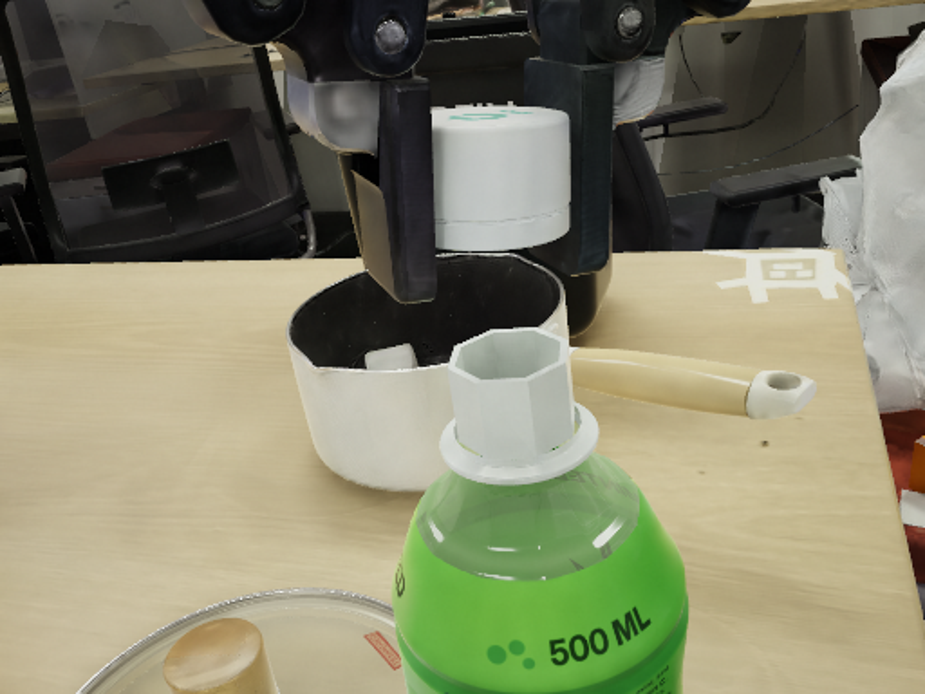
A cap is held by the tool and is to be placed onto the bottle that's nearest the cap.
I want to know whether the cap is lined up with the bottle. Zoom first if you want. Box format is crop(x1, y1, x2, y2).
crop(280, 90, 700, 510)
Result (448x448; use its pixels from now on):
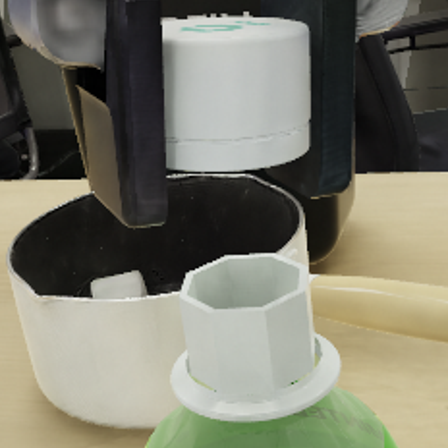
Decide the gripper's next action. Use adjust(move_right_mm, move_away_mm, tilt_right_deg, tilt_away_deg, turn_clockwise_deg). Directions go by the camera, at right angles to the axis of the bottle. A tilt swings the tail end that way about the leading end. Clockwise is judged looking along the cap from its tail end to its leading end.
adjust(0.9, 0.1, -5, -5, 0)
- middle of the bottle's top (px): [243, 281]
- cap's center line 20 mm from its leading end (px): [218, 30]
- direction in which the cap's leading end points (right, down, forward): [0.04, 0.93, 0.36]
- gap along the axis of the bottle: 25 mm
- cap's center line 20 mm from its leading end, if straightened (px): [207, 33]
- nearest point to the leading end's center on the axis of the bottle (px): [227, 149]
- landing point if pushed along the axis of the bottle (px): [238, 282]
